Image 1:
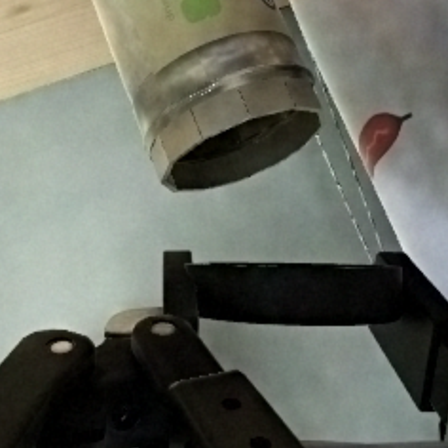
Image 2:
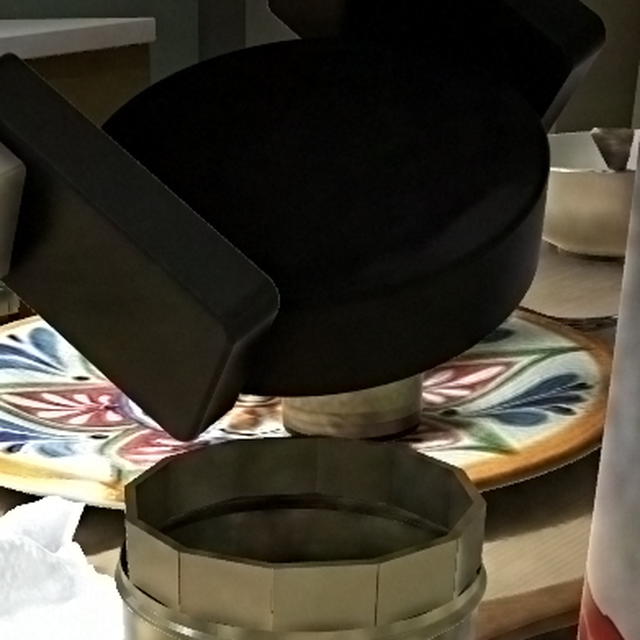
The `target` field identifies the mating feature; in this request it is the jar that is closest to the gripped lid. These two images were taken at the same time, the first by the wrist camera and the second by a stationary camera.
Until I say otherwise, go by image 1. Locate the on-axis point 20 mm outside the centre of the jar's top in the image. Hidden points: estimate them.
[274, 226]
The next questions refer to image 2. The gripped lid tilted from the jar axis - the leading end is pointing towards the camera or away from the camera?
Away
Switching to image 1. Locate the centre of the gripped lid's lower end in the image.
[289, 264]
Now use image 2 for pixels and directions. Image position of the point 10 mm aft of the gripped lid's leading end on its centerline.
[304, 169]
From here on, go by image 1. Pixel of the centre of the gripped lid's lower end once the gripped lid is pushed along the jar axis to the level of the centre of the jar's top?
[243, 153]
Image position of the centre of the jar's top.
[243, 153]
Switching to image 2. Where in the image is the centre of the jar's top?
[298, 493]
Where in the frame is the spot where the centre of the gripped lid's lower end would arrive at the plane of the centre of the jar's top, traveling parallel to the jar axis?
[299, 494]
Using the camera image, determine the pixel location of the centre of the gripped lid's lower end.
[305, 248]
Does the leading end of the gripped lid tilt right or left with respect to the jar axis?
Right
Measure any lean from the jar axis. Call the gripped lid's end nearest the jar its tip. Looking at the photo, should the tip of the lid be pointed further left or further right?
It should be pointed further left.
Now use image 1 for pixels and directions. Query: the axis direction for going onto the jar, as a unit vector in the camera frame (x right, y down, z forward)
[-0.33, -0.90, 0.29]
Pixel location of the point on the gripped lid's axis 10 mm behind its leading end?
[289, 307]
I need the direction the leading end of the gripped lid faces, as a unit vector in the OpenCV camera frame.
[0.01, -1.00, 0.07]
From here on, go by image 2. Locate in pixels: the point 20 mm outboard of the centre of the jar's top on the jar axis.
[301, 334]
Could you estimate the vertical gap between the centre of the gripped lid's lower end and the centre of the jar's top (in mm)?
29.9 mm
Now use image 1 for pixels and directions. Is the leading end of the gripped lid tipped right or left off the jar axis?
Right
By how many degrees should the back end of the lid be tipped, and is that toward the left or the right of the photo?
23°, toward the right.
